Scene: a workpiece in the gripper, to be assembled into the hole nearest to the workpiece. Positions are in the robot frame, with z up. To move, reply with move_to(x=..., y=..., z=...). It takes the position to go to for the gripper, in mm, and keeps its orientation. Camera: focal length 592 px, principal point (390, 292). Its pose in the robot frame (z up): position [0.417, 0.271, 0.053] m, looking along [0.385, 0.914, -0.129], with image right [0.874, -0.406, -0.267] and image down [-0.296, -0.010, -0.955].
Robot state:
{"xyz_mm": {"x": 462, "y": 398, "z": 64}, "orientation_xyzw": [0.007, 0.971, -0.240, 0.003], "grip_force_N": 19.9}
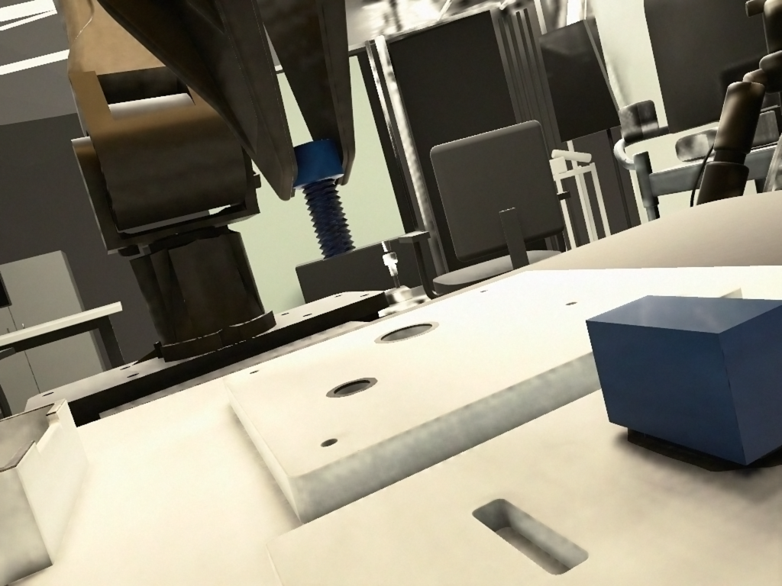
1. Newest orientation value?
[0.007, 0.971, -0.240, 0.003]
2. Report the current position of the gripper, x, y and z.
{"x": 462, "y": 398, "z": 64}
